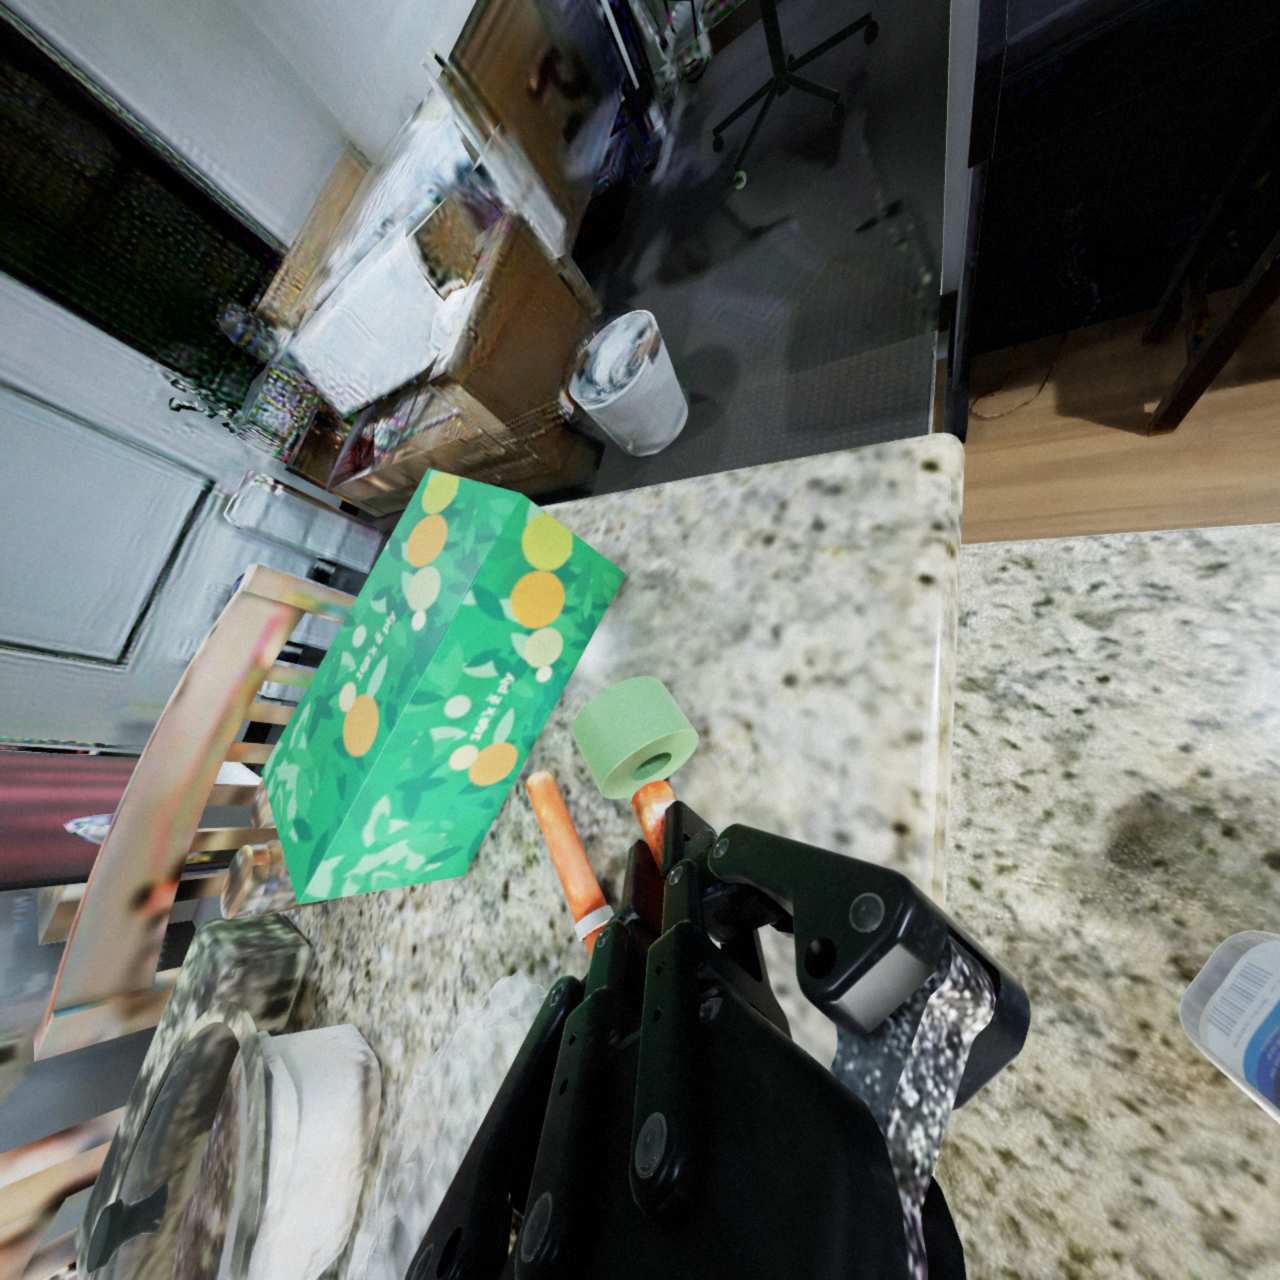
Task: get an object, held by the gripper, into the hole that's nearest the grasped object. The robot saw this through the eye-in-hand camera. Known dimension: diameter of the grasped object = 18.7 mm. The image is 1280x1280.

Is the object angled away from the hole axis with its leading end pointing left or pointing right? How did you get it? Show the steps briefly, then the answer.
Leading end at (651,795)
10 mm back along its center line: (660,815)
If it were straight, that would be at (663,816)
The difference has a component of 1.3 px left
At about 2.45 px/mm, that's 1.3 / 2.45 = 0.5 mm
Its rear end leans asin(0.5 / 10) = 3° that way, so its leading end points right
Answer: Right
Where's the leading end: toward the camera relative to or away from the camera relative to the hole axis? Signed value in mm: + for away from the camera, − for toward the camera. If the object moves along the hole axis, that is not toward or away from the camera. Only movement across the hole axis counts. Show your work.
Leading end at (651,795), hole at (652,766)
Gap along the axis ≈ 11.8 mm
Pushed straight in, it lands at (638,771)
Its miss has a component of 2.6 px toward the camera
Scale that way ≈ 0.78 px/mm
Offset = 2.6 / 0.78 = 3.3 mm
Answer: -3.3
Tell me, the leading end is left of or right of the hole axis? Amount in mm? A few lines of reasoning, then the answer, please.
Leading end at (651,795), hole at (652,766)
Gap along the axis ≈ 11.8 mm
Pushed straight in, it lands at (638,771)
Its miss has a component of 14.4 px left
Scale that way ≈ 2.25 px/mm
Offset = 14.4 / 2.25 = 6.4 mm
Answer: Left, 6.4 mm
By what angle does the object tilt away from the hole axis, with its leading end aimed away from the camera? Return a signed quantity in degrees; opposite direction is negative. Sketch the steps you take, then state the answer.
Leading end at (651,795)
10 mm back along its center line: (660,815)
If it were straight, that would be at (663,816)
The difference has a component of 1.5 px toward the camera
At about 0.62 px/mm, that's 1.5 / 0.62 = 2.4 mm
Its rear end leans asin(2.4 / 10) = 14° that way, so its leading end points away from the camera
Answer: +14
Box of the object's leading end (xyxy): [631, 780, 671, 809]
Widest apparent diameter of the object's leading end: 44 px
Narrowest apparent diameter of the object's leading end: 23 px
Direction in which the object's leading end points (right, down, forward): [-0.37, -0.55, 0.75]
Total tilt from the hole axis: 14°
